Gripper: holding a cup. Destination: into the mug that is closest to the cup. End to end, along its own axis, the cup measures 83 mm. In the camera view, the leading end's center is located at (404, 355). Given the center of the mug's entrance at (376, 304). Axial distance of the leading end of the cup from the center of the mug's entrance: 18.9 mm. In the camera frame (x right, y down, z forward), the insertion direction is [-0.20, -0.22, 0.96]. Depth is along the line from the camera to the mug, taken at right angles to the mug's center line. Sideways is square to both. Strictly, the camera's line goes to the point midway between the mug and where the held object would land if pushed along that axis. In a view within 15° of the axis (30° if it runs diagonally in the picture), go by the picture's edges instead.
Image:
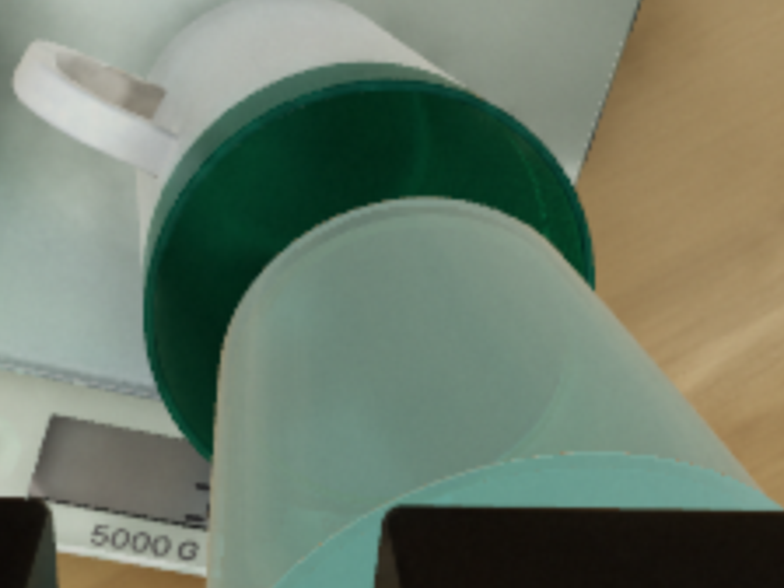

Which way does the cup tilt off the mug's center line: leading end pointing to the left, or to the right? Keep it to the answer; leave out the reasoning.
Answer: Right

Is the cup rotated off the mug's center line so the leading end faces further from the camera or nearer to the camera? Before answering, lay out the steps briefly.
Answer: If it were straight, the cup would be seen about 29° from end-on
It's seen about 37° from end-on
Its tail end leans 37 - 29 = 8° further from the camera, so its leading end points nearer to the camera
Final answer: Nearer

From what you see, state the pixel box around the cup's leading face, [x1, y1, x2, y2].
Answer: [220, 192, 582, 503]

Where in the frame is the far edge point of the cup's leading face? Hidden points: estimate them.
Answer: (478, 479)

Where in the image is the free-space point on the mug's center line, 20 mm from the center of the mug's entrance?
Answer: (407, 357)

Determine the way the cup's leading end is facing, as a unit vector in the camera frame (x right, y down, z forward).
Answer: [-0.16, -0.38, 0.91]

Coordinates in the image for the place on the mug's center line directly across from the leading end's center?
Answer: (405, 354)

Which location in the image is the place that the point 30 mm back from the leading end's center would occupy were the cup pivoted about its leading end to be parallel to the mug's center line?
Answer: (461, 455)

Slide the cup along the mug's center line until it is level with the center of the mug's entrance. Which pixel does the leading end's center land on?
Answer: (376, 305)
